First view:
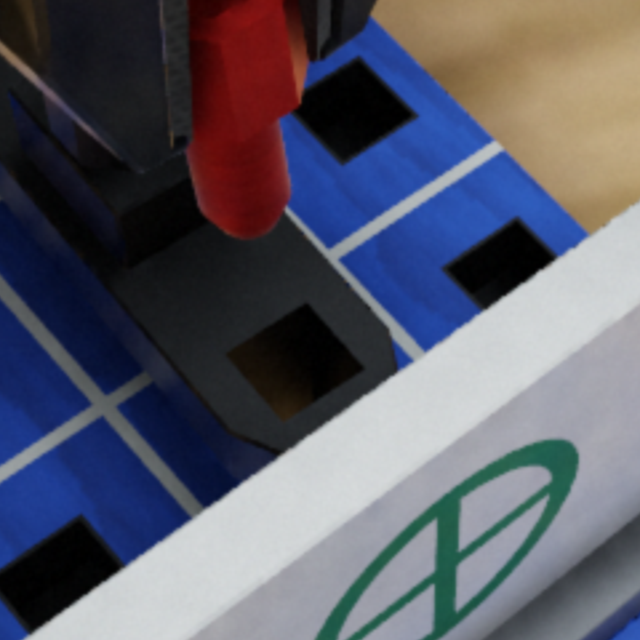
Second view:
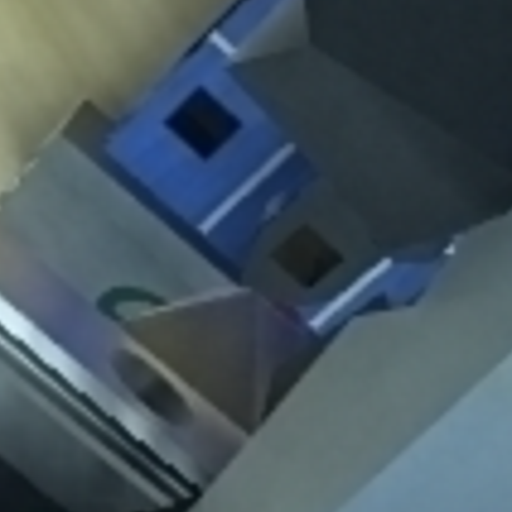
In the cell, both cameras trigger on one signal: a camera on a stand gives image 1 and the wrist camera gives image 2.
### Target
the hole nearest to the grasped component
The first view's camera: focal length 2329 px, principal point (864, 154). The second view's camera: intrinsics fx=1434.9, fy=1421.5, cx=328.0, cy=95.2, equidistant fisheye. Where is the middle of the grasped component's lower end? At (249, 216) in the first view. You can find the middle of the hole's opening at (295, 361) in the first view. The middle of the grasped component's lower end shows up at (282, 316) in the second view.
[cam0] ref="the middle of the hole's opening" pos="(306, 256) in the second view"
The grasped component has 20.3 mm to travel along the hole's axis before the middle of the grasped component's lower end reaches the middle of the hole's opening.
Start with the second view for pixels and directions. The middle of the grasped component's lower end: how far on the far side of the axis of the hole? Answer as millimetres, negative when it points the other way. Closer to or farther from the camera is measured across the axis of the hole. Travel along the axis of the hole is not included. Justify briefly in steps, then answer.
The second view: leading end at (282, 316), hole at (306, 256)
The first view: leading end at (249, 216), hole at (295, 361)
Let g be the gap along the axis, d the offset away from the second view's camera, and s the offset to the right in the second view
s ≈ -0.7 mm
In the second view it looks 7.9 mm out along the axis: 0.49 g + 0.87 d = 7.9
In the first view it looks 10.4 mm out along the axis: 0.49 g - 0.42 d + 0.77 s = 10.4
Solving: g = 20.3 mm, d = -2.4 mm
Answer: -2.4

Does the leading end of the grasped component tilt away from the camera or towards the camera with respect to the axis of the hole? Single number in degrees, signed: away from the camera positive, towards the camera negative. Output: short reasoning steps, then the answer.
If it were straight, the grasped component would be seen about 32° from end-on
It's seen about 27° from end-on
Its rear end leans 32 - 27 = 5° towards the camera, so its leading end points away from the camera
Answer: 5
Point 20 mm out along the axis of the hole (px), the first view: (285, 223)
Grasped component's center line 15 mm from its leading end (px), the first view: (221, 83)
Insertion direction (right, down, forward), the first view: [-0.16, 0.56, 0.81]
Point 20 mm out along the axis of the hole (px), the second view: (283, 331)
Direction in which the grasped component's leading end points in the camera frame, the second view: [0.08, -0.30, 0.95]
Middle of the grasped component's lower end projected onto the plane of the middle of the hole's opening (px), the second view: (306, 240)
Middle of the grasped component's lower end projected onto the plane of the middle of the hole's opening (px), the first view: (262, 357)
